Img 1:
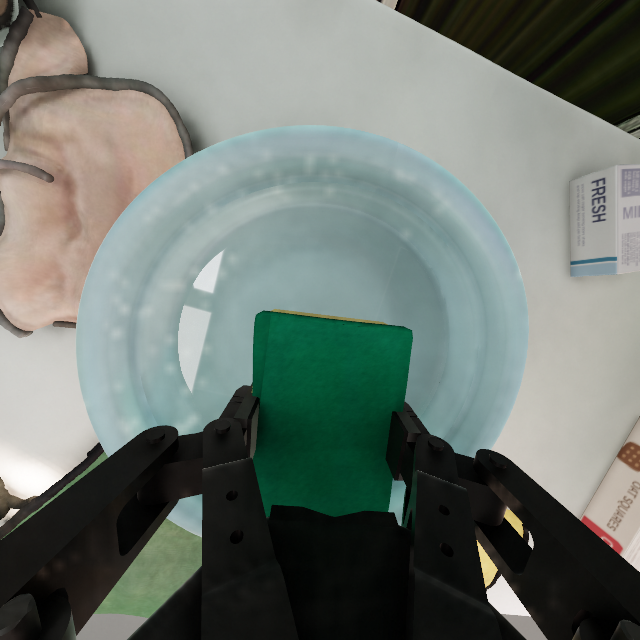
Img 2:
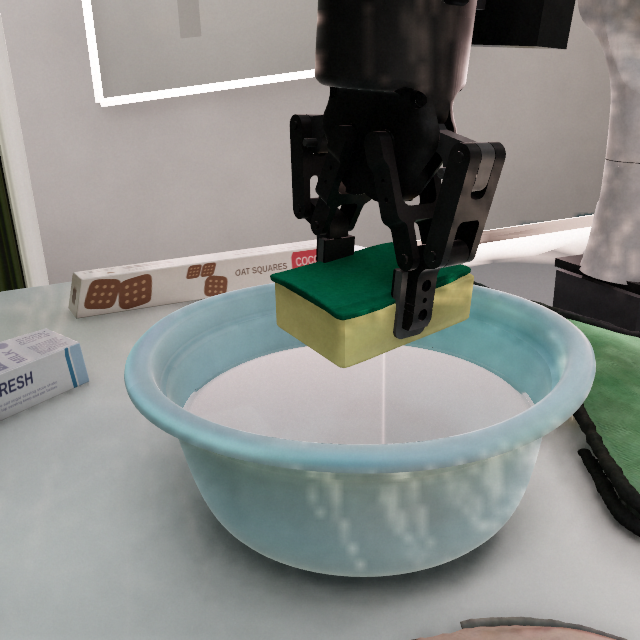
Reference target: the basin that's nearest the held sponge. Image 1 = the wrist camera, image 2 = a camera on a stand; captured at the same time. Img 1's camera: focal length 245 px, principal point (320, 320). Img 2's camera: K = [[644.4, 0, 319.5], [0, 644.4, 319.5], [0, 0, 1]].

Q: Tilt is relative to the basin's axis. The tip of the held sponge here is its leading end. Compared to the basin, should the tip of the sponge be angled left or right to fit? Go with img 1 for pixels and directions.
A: Left.
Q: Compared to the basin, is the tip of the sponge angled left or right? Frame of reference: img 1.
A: Right.
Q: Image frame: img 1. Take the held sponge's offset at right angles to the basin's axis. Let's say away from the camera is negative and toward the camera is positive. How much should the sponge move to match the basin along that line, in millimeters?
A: +10 mm
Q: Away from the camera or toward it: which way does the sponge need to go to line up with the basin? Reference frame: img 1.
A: toward
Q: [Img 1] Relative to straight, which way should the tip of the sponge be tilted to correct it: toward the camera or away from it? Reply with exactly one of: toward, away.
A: toward
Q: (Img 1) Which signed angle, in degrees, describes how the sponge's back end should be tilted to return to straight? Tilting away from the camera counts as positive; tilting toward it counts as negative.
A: +4.6°
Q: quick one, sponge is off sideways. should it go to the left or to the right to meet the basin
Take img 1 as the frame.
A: to the right
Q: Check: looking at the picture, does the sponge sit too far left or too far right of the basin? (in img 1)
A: Too far left
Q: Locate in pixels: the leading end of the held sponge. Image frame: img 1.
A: (321, 399)
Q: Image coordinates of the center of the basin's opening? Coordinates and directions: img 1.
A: (320, 364)
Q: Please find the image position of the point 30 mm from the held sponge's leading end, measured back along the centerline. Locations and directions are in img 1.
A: (322, 430)
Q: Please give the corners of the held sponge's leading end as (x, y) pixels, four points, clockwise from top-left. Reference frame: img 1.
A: (268, 308), (390, 319), (368, 481), (256, 472)
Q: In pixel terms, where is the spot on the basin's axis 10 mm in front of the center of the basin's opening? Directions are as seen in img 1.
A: (322, 370)
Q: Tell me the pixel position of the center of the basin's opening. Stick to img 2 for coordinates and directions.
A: (356, 366)
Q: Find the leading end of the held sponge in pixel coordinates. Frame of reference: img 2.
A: (371, 322)
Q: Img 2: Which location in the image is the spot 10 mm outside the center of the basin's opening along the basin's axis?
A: (356, 350)
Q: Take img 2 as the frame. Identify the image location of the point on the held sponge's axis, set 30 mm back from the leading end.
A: (373, 274)
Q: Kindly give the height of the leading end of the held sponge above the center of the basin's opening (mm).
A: 25 mm
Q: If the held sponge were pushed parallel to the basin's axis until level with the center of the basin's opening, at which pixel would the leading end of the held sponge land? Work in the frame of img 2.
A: (371, 362)
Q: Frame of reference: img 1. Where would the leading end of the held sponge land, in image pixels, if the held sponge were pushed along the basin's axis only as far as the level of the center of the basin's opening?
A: (316, 379)
